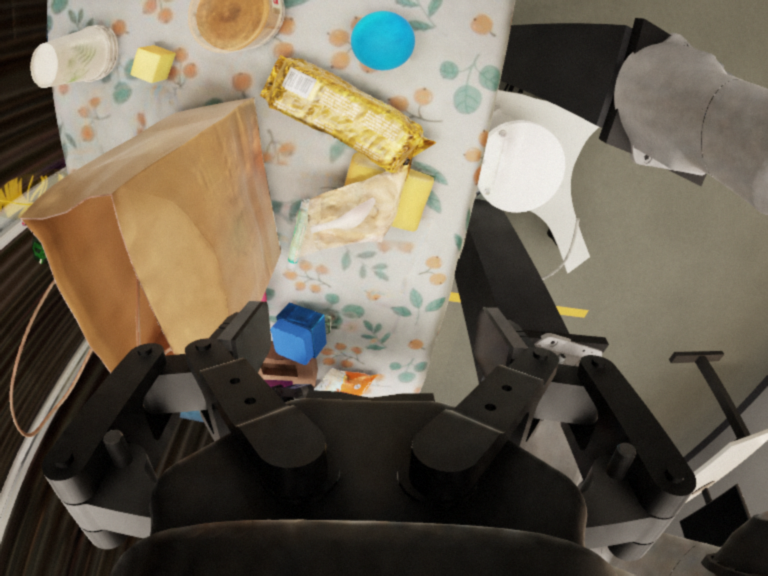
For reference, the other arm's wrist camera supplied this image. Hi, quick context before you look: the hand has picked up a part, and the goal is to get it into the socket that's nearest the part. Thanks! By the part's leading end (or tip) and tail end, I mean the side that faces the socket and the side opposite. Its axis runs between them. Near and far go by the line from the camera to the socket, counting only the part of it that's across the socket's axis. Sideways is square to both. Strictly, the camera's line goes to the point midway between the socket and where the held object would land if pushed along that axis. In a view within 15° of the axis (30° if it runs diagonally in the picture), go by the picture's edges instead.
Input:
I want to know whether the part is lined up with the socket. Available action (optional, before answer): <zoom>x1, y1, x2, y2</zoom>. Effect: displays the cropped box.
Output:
<zoom>220, 330, 320, 430</zoom>
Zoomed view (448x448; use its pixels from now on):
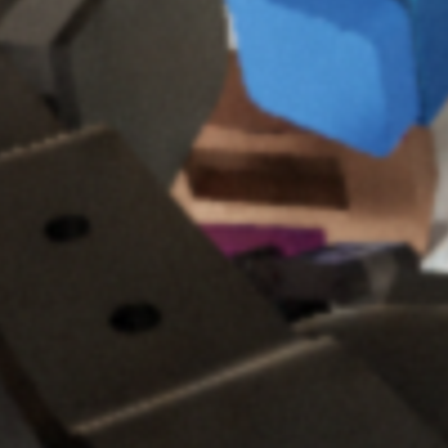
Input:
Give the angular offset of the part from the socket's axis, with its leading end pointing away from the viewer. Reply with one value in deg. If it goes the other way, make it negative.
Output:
24.4
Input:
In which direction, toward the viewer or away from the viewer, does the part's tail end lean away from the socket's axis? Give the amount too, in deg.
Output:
Toward, 24.4°
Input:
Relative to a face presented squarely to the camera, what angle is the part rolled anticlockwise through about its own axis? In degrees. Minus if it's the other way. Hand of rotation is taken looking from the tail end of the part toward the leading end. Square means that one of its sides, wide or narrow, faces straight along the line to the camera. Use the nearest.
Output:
20.0
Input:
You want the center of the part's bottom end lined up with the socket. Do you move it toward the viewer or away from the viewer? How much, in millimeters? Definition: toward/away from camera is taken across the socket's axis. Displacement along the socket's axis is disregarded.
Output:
Hard to tell from this view: probably between 9.0 mm toward and 3.0 mm away. A closer look or another angle would help.
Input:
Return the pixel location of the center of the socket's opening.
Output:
(263, 179)
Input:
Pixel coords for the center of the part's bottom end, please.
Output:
(243, 261)
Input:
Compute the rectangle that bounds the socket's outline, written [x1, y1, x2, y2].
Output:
[174, 146, 351, 210]
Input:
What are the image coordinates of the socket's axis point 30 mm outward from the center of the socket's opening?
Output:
(247, 242)
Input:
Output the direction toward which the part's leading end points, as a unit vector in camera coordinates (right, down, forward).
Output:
[-0.10, -0.25, 0.96]
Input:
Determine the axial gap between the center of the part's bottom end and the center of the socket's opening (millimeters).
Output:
34.5 mm
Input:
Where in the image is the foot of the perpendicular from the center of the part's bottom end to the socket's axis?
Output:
(245, 252)
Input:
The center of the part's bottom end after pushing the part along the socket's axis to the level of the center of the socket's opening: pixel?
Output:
(261, 188)
